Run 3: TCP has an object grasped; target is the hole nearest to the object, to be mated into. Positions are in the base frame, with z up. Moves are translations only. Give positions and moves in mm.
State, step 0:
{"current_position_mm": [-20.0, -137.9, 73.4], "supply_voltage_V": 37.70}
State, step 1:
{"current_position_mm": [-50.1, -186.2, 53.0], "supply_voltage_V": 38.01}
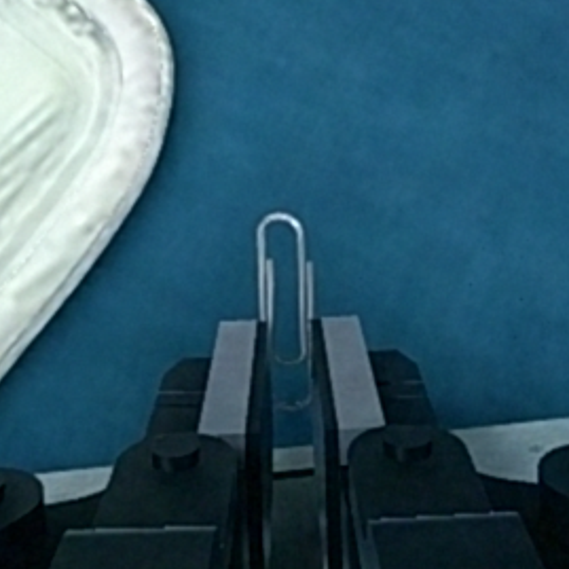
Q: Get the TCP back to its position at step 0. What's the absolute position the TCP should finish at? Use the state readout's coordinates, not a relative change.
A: [-20.0, -137.9, 73.4]
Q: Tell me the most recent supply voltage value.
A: 38.01 V
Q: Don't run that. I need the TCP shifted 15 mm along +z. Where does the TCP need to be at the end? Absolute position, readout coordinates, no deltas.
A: [-50.1, -186.2, 68.0]
